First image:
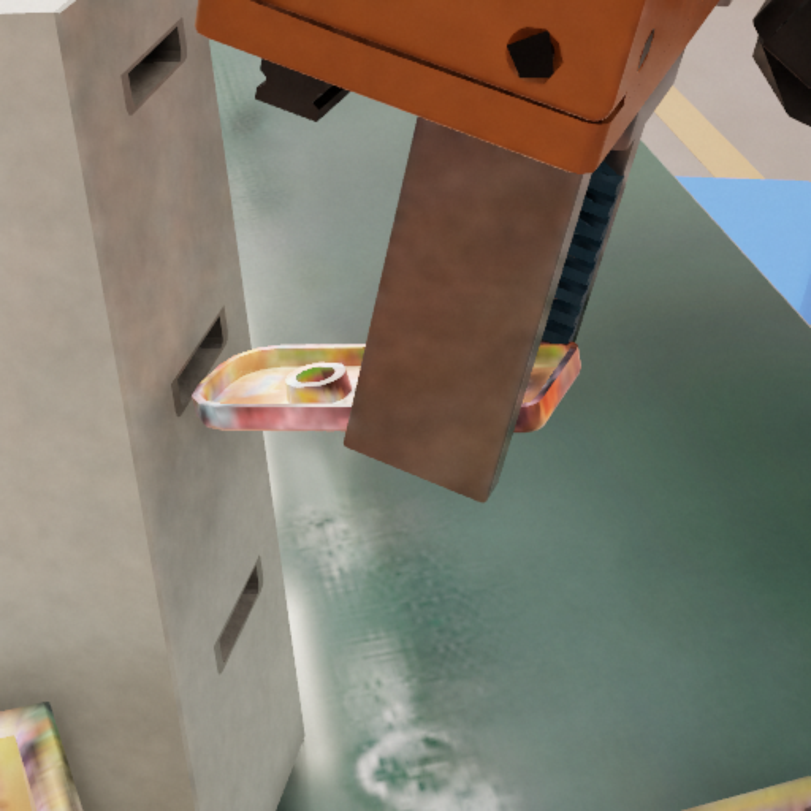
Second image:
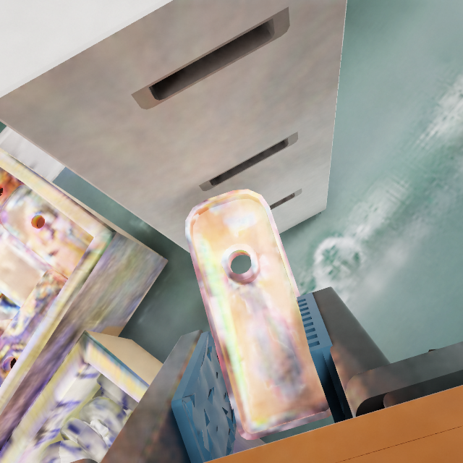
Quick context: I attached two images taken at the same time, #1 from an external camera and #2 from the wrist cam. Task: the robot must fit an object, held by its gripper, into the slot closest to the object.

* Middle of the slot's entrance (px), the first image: (201,361)
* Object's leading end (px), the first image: (211,388)
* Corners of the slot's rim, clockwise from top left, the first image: (219,315), (223,344), (182,409), (177,379)
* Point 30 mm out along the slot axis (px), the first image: (369,363)
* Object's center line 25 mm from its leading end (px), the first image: (345,387)
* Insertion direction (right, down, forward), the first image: [-0.98, -0.02, 0.22]
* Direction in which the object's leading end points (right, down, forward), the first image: [-0.91, 0.00, 0.41]
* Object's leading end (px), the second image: (220,198)
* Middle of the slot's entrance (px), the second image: (249,162)
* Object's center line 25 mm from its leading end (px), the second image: (246,281)
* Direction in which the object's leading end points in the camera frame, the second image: [-0.27, -0.89, 0.35]
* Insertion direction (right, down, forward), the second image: [-0.45, -0.86, 0.26]
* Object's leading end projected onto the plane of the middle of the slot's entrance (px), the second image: (212,181)
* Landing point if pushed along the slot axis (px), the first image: (179,387)

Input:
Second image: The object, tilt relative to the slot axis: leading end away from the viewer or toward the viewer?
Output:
Away

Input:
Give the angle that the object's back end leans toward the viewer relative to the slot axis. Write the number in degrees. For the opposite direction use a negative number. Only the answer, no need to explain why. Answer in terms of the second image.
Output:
+6

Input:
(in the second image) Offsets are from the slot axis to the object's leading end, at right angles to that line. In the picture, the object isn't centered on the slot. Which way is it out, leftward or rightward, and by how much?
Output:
Leftward, 11.8 mm

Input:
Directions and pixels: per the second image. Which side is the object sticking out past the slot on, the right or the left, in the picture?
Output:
left

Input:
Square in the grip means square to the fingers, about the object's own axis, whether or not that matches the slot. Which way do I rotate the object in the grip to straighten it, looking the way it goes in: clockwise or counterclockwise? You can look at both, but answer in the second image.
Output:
counterclockwise

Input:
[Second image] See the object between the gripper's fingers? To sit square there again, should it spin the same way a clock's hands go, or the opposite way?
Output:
It should spin the opposite way to a clock's hands, by 3°.

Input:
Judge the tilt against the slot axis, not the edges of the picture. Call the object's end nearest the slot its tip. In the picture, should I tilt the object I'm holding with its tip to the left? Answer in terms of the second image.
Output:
Yes

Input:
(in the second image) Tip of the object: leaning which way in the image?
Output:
Right

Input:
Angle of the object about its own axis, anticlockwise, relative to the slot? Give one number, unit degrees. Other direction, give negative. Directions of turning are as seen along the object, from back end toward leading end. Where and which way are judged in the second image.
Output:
-2

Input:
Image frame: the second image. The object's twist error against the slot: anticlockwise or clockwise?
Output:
The twist error is clockwise.
